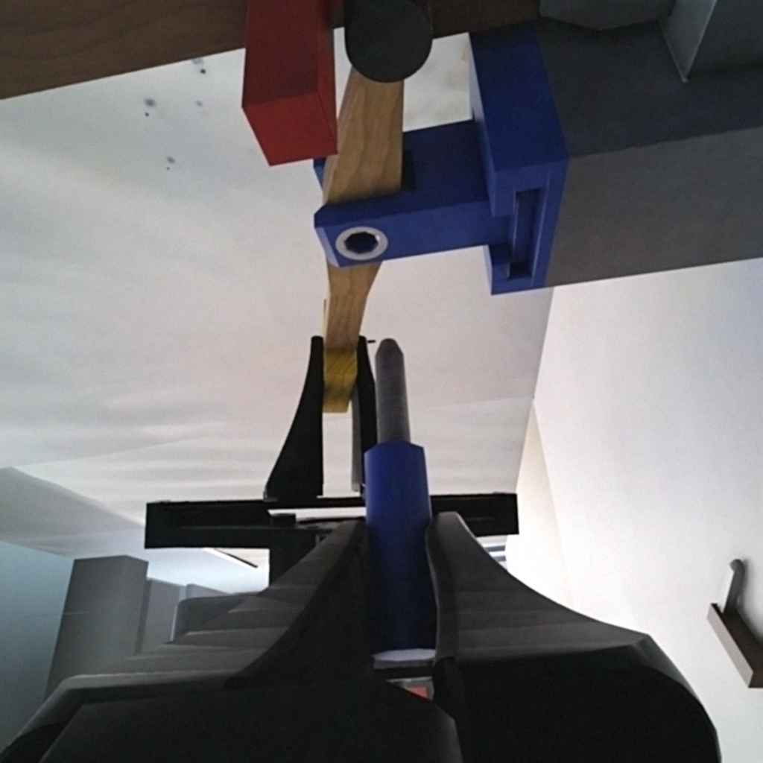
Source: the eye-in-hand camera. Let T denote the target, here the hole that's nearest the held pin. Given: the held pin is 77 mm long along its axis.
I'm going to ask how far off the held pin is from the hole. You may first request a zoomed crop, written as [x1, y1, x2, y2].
[280, 220, 540, 480]
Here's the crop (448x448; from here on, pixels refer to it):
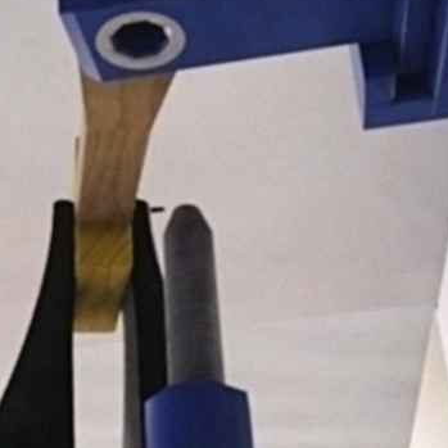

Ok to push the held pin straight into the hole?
No. Swing the held pin's tail end 11 deg away from the viewer, pivoting on its leading end. Shift the held pin 5.3 mm to the left and 3.7 mm toward the viewer. Then slide it straight in.
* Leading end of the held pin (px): [186, 211]
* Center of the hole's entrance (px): [140, 41]
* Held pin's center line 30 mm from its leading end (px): [196, 377]
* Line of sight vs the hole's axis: 52 deg
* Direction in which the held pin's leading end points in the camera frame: [-0.04, -0.82, 0.57]
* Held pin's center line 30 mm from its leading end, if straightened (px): [202, 393]
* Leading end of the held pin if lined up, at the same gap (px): [151, 202]
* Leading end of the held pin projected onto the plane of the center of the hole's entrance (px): [172, 52]
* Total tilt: 11 deg
